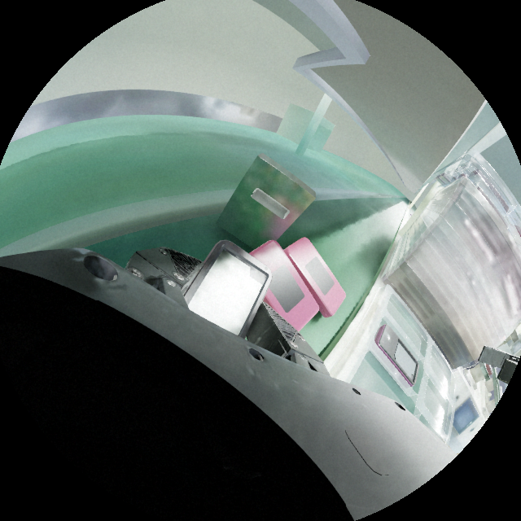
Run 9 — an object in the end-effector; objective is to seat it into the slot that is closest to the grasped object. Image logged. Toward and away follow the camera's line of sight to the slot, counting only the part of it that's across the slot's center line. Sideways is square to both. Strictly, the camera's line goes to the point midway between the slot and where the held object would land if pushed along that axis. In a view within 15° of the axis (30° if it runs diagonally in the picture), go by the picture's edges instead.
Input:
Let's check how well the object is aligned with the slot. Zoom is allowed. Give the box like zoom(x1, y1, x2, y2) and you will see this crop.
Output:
zoom(150, 140, 330, 320)
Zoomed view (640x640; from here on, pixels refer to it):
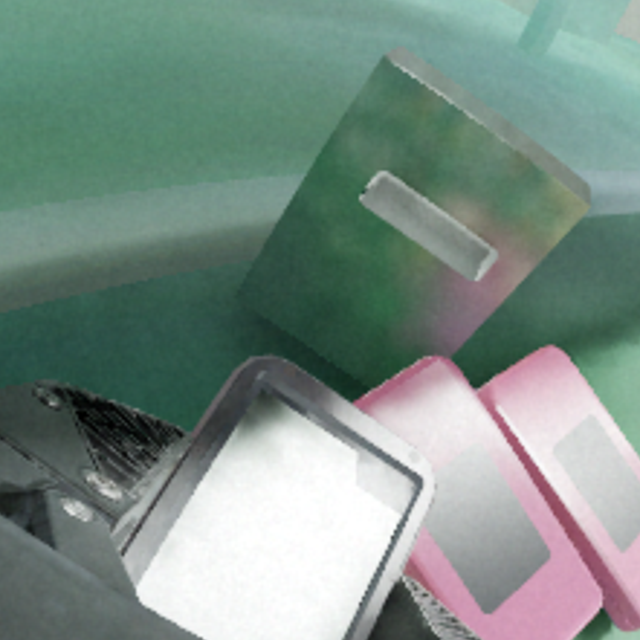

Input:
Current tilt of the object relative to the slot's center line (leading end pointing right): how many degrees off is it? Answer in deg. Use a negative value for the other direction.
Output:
4

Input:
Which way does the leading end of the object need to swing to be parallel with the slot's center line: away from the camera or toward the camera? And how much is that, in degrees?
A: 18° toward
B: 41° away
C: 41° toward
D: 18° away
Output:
D
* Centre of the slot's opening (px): (429,226)
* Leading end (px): (346,413)
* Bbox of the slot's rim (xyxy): [356, 166, 501, 284]
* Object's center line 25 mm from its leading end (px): (297,500)
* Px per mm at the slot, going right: 2.7
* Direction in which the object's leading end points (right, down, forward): [0.40, -0.77, 0.50]

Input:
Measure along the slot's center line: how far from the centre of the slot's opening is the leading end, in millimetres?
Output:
Hard to tell from this far: roughly 102 to 129 mm. A closer look would settle it.
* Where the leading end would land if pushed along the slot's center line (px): (436,225)
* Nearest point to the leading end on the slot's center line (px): (335,414)
